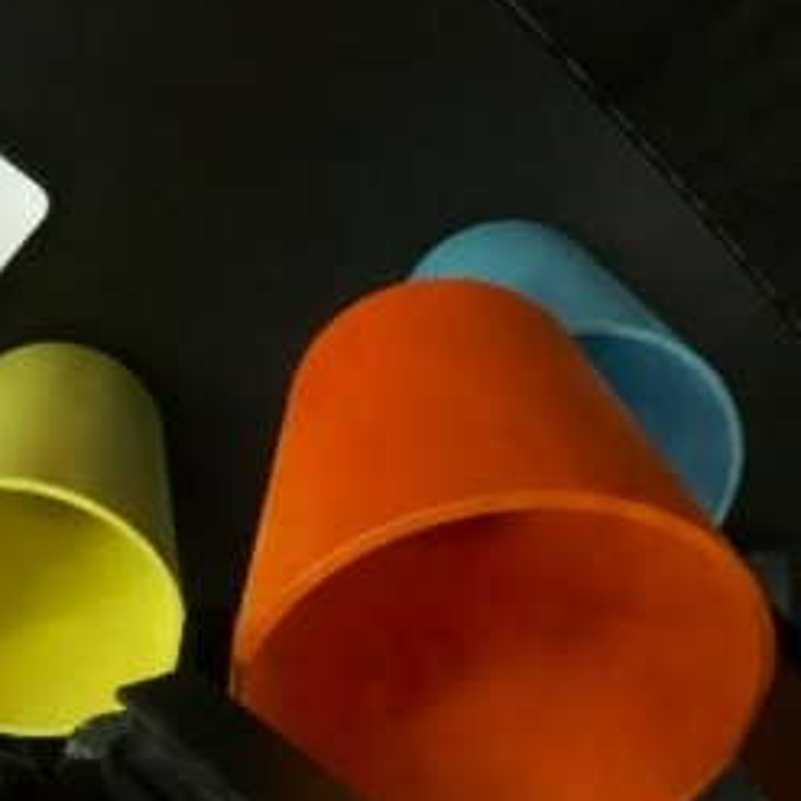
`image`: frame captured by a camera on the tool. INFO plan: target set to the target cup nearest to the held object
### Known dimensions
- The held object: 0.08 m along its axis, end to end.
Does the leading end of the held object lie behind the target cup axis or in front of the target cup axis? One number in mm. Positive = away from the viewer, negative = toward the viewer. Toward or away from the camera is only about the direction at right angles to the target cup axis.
-32.4
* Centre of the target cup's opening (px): (571, 486)
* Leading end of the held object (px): (439, 409)
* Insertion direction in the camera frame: [-0.10, -0.58, 0.81]
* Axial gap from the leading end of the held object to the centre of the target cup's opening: 5.2 mm
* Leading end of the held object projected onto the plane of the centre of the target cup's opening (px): (435, 395)
